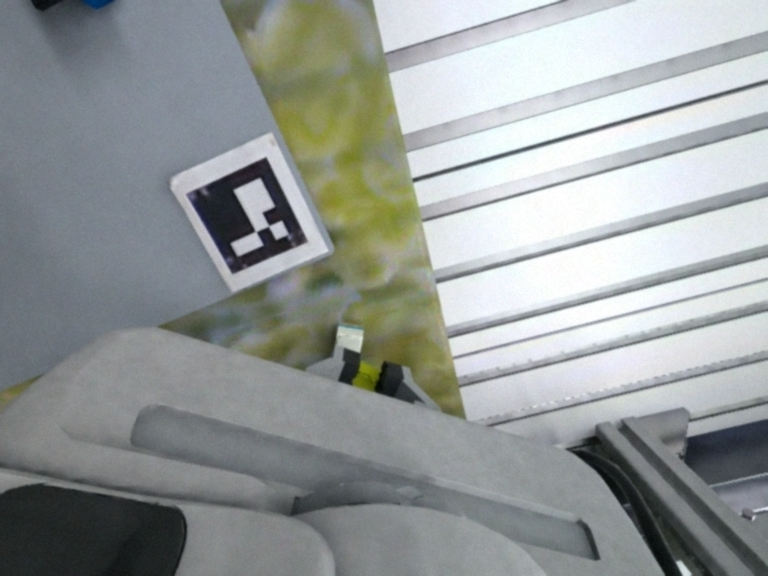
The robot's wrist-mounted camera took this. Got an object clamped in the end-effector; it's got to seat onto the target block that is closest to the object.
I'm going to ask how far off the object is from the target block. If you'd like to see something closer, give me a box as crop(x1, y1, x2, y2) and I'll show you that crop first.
crop(320, 320, 420, 420)
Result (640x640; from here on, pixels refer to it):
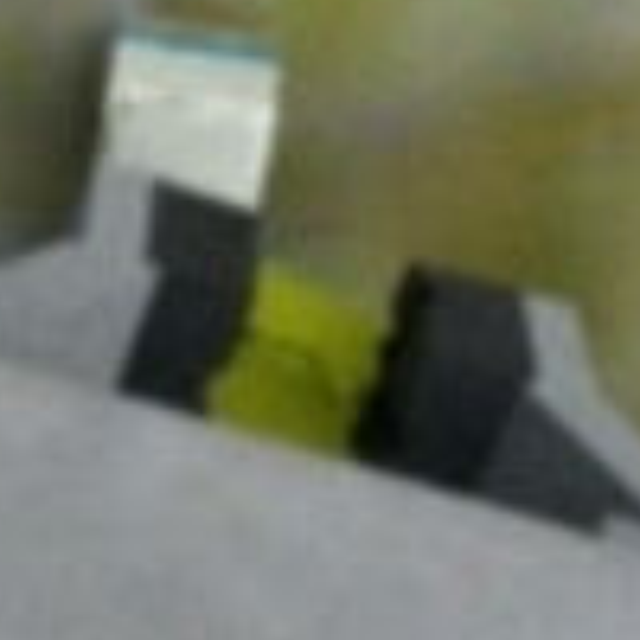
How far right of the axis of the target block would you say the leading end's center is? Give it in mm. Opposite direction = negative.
10
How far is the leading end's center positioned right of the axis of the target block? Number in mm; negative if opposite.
10
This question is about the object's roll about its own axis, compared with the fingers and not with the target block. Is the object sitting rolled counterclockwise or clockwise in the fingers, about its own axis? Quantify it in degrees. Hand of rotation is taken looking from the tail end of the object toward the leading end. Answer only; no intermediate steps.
8° clockwise
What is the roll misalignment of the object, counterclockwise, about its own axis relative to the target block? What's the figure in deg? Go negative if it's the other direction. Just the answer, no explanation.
-17
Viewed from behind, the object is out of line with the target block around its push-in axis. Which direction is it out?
Clockwise
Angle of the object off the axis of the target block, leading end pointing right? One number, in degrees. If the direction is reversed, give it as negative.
0
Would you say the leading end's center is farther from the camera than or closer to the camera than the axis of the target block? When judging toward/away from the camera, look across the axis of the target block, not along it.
Farther
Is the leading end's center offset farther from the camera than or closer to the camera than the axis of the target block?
Farther
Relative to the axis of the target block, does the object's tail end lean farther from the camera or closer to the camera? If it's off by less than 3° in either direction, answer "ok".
ok
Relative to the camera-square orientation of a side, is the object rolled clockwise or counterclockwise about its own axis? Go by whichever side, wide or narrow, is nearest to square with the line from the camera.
Clockwise
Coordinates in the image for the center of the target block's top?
(170, 216)
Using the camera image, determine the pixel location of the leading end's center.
(263, 354)
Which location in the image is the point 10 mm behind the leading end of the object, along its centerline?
(261, 419)
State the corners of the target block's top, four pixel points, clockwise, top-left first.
(116, 103), (261, 127), (222, 325), (81, 304)
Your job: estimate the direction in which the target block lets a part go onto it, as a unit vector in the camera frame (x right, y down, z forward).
[-0.04, -0.33, 0.94]
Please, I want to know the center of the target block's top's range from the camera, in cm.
22.2 cm
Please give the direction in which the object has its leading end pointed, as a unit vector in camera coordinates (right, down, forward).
[-0.04, -0.32, 0.95]
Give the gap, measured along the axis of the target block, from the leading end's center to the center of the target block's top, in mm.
16
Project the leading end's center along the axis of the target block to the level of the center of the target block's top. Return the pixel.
(267, 258)
